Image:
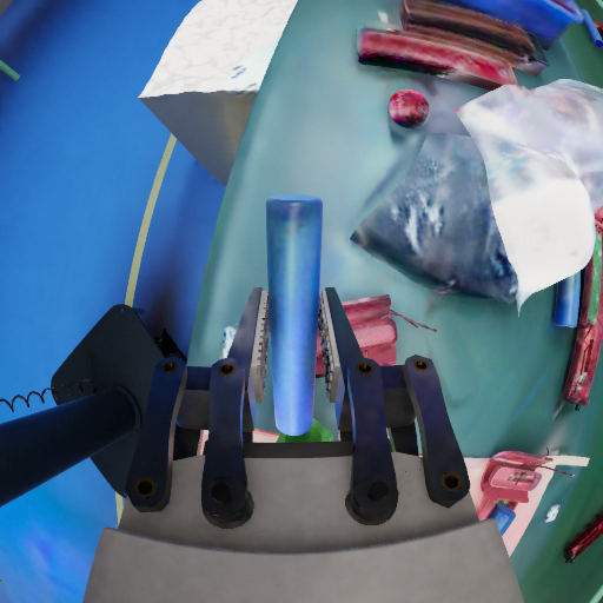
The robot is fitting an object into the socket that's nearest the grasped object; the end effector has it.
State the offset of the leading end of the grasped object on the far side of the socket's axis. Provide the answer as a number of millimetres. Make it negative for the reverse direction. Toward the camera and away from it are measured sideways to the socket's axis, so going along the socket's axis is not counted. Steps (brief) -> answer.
Leading end at (294, 423), socket at (303, 439)
Gap along the axis ≈ 11.9 mm
Pushed straight in, it lands at (296, 433)
Its miss has a component of 7.3 px farther from the camera
Scale that way ≈ 1.12 px/mm
Offset = 7.3 / 1.12 = 6.5 mm
So: +6.5
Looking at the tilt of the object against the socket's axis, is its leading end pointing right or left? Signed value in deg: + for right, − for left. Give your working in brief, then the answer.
Leading end at (294, 423)
50 mm back along its center line: (293, 366)
If it were straight, that would be at (279, 367)
The difference has a component of 14.4 px right
At about 1.78 px/mm, that's 14.4 / 1.78 = 8.1 mm
Its back end leans asin(8.1 / 50) = 9° that way, so its leading end points left
So: -9
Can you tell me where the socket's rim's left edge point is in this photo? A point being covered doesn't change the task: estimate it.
(284, 444)
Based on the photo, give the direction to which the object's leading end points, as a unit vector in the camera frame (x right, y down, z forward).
[-0.01, 0.88, 0.47]
